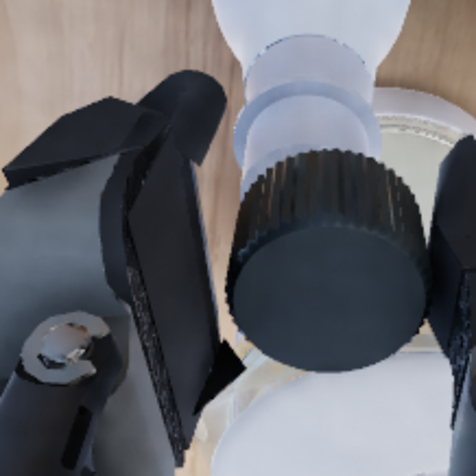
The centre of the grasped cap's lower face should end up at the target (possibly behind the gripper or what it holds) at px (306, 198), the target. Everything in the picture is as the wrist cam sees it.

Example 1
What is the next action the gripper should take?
Tilt the grasped cap's tail end 6° further from the camera, pivoting on its leading end. Shift the grasped cap 4.2 mm to the left and 8.0 mm further from the camera. Then slide it straight on.

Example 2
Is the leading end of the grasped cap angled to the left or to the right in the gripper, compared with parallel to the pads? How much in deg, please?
0°

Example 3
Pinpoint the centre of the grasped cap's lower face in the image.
(329, 227)

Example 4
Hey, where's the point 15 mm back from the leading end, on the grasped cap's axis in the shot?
(329, 285)

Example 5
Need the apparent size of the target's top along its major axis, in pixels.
133 px

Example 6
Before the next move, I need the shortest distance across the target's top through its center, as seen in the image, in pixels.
103 px

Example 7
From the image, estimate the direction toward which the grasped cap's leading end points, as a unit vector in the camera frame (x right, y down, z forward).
[0.00, -0.53, 0.85]

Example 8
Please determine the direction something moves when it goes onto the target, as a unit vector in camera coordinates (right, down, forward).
[-0.01, -0.61, 0.80]

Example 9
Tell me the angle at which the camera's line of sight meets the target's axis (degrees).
39°

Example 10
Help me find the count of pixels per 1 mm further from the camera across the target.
4.0

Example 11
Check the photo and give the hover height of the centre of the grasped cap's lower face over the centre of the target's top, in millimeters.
17.8 mm

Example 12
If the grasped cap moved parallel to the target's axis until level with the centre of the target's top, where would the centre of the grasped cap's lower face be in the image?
(328, 165)

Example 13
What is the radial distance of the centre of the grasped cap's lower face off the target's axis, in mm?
9.0 mm
